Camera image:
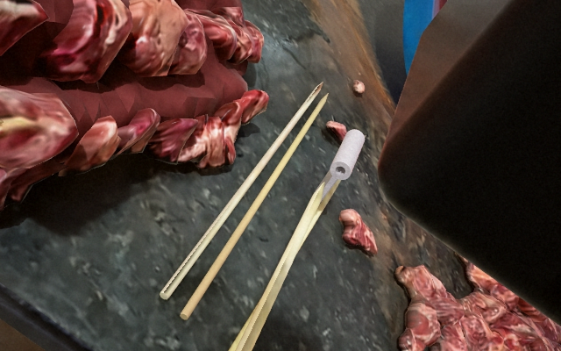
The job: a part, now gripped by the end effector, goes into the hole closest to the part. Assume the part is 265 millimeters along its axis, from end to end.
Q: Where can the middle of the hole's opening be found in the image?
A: [340, 170]
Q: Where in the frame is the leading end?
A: [324, 182]
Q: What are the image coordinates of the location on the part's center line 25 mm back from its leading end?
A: [312, 207]
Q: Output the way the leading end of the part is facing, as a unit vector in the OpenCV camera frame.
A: [0.30, -0.47, 0.83]
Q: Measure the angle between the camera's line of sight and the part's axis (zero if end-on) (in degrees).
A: 32 deg
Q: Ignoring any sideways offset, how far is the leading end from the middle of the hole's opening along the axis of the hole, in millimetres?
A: 18.0 mm
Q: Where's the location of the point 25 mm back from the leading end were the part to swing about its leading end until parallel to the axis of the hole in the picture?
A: [310, 210]
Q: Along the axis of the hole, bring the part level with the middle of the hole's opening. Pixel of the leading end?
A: [332, 164]
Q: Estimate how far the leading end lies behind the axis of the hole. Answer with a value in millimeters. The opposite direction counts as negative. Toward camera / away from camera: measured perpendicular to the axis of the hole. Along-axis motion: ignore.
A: -1.9
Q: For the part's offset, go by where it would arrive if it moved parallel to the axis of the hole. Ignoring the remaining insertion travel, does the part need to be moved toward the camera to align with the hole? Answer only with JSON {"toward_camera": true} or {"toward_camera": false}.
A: {"toward_camera": false}
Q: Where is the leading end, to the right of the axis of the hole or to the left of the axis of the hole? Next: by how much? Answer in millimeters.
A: Left, 5.1 mm
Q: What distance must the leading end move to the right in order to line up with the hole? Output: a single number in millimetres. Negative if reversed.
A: 5.1
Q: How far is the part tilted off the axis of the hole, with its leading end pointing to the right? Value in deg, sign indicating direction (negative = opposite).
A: 0
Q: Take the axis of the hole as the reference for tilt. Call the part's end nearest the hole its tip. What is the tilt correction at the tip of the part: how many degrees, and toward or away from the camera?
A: 4° toward the camera
